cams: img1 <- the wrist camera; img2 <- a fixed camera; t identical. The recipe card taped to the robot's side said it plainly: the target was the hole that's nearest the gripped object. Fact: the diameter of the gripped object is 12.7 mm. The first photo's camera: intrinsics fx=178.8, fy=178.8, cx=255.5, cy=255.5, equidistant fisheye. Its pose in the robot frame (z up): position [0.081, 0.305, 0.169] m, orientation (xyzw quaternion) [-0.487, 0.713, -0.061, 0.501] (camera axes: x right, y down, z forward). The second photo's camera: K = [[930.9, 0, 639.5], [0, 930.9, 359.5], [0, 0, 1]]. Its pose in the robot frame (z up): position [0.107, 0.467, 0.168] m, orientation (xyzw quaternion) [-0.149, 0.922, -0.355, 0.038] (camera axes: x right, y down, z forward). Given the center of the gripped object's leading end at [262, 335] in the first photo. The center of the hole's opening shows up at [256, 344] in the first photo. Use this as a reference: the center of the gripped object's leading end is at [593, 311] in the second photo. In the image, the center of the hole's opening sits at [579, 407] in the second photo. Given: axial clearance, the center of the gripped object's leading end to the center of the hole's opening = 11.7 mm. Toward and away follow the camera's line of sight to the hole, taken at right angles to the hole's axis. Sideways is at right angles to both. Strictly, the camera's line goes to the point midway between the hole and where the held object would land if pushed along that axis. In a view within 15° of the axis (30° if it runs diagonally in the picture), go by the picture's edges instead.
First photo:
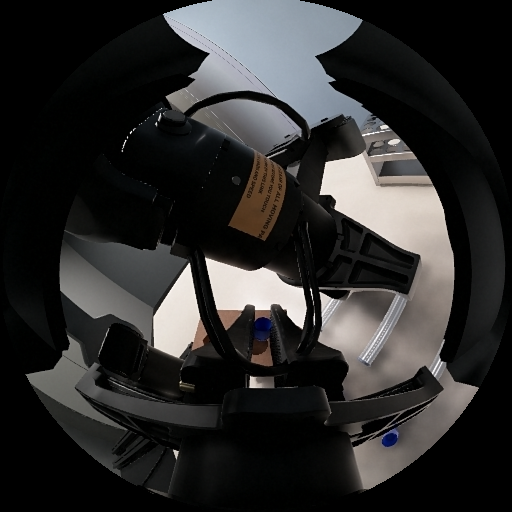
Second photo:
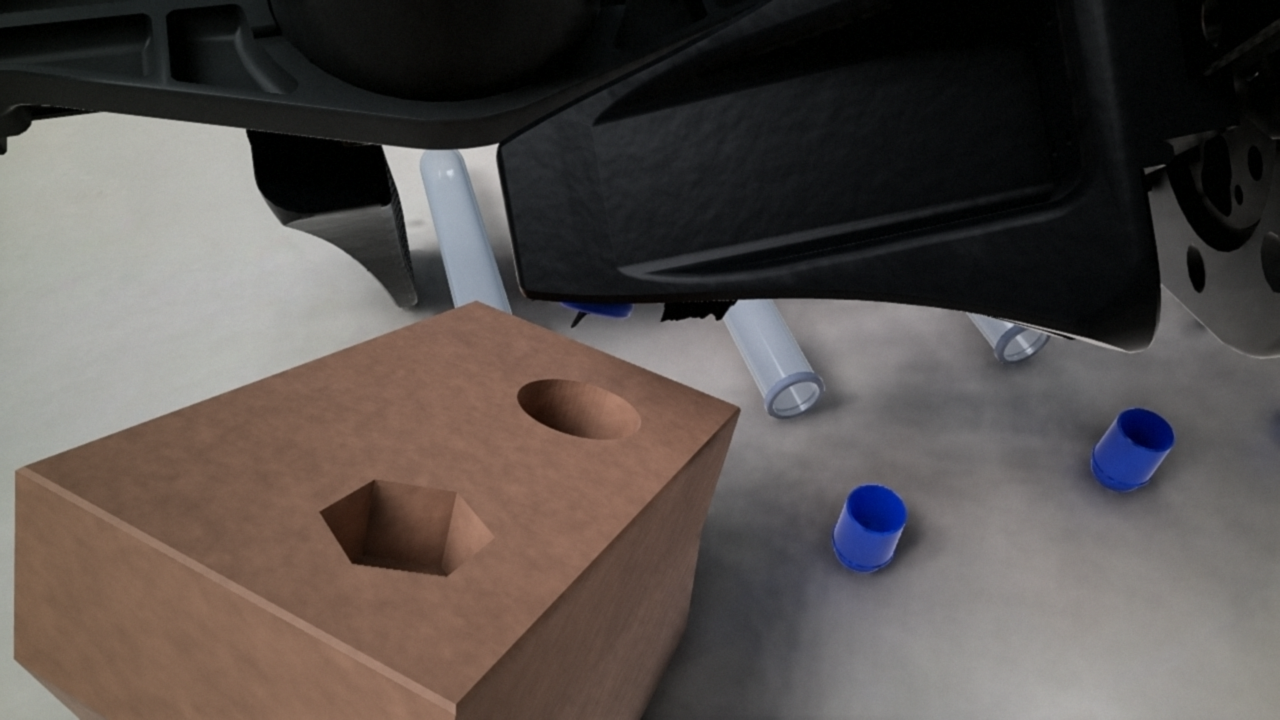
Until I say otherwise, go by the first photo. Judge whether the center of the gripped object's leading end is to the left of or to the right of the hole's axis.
right
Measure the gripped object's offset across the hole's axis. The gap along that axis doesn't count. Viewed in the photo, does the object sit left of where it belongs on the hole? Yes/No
No
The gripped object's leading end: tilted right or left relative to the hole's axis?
left
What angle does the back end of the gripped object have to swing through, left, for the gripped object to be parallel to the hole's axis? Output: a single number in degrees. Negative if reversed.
15
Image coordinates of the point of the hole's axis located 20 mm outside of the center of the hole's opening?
[250, 336]
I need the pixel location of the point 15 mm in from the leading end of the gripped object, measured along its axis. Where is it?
[263, 325]
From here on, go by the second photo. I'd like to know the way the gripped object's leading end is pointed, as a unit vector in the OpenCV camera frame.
[-0.21, 0.97, 0.12]
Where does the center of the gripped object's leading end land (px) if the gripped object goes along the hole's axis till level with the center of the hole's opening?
[574, 385]
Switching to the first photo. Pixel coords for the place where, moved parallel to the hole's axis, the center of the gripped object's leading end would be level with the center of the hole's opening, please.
[264, 340]
